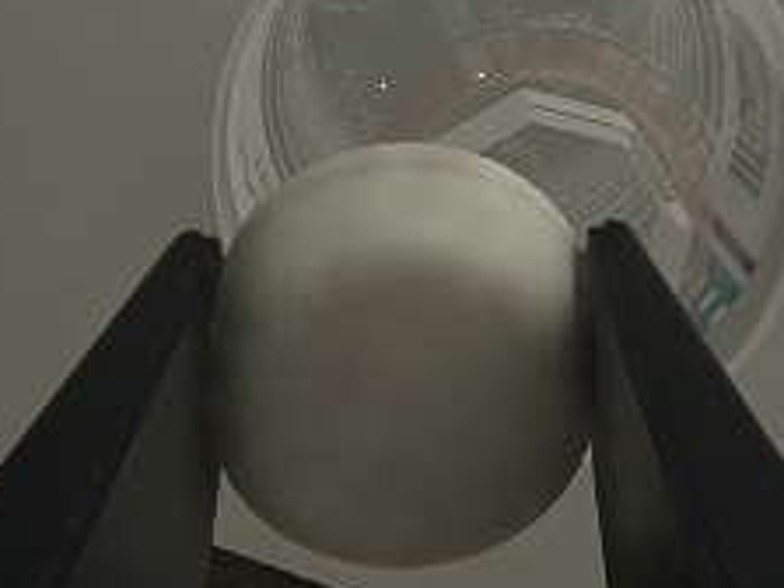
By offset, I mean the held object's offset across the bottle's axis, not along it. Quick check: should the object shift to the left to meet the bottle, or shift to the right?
It should shift to the right.
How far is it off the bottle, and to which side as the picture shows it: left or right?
11.4 mm to the left
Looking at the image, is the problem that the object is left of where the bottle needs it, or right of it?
It's left of it.
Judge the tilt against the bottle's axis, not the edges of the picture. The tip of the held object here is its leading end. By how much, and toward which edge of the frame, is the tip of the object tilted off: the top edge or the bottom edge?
16.9° toward the top edge
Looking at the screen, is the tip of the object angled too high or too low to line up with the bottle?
Too high
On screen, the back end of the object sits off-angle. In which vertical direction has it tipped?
Down
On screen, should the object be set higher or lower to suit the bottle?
higher
